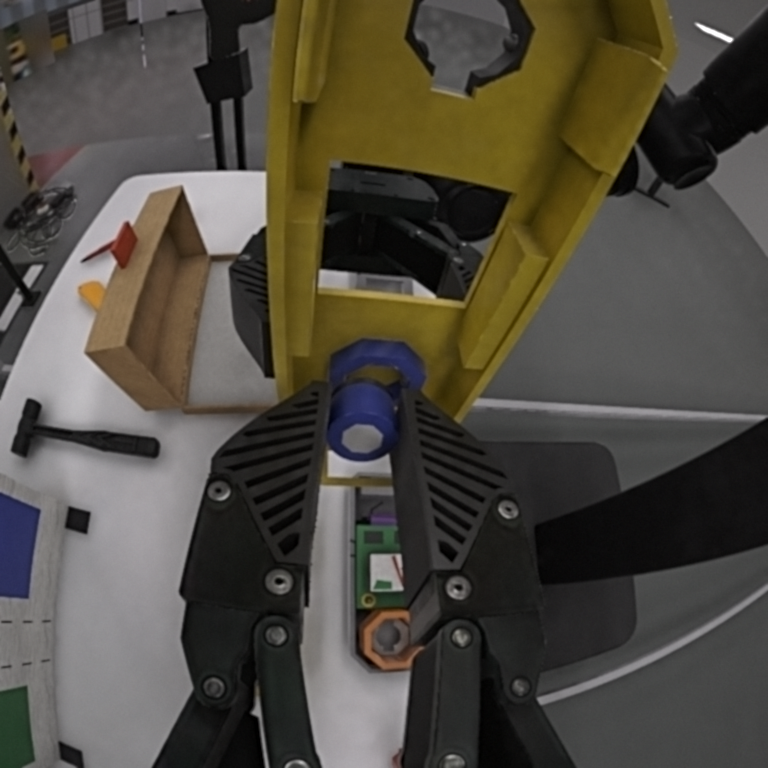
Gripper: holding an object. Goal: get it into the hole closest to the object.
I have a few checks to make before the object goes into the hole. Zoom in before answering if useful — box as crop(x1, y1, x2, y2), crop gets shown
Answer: crop(290, 290, 490, 490)
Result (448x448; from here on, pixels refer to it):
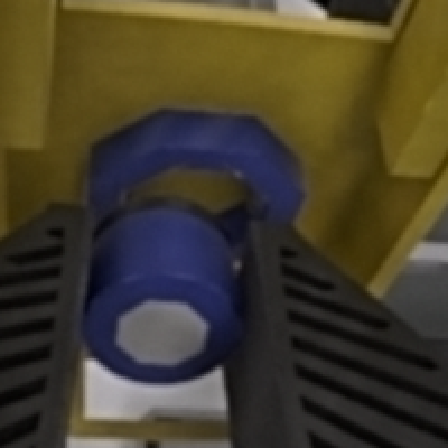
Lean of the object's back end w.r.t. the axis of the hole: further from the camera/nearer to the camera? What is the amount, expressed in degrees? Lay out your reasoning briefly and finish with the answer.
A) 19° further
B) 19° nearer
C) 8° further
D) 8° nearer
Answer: If it were straight, the object would be seen about 58° from end-on
It's seen about 39° from end-on
Its back end leans 58 - 39 = 19° nearer to the camera, so its leading end points further from the camera
Answer: B
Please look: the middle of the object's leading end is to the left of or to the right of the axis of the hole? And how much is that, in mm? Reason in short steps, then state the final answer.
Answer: Leading end at (160, 244), hole at (191, 215)
Gap along the axis ≈ 10.3 mm
Pushed straight in, it lands at (158, 189)
Its miss has a component of 31.8 px to the left
Scale that way ≈ 6.09 px/mm
Offset = 31.8 / 6.09 = 5.2 mm
Answer: Left, 5.2 mm
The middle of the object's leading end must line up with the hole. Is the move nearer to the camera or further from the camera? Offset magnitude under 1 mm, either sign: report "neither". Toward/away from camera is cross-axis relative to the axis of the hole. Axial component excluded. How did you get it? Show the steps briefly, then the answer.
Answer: Leading end at (160, 244), hole at (191, 215)
Gap along the axis ≈ 10.3 mm
Pushed straight in, it lands at (158, 189)
Its miss has a component of 27.3 px nearer to the camera
Scale that way ≈ 3.45 px/mm
Offset = 27.3 / 3.45 = 7.9 mm
Answer: Further
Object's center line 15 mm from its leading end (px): (161, 311)
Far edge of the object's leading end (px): (163, 294)
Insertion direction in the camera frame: [-0.05, -0.83, 0.56]
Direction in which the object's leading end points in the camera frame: [-0.05, -0.60, 0.80]
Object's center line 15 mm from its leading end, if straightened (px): (162, 331)
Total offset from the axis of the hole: 9.5 mm
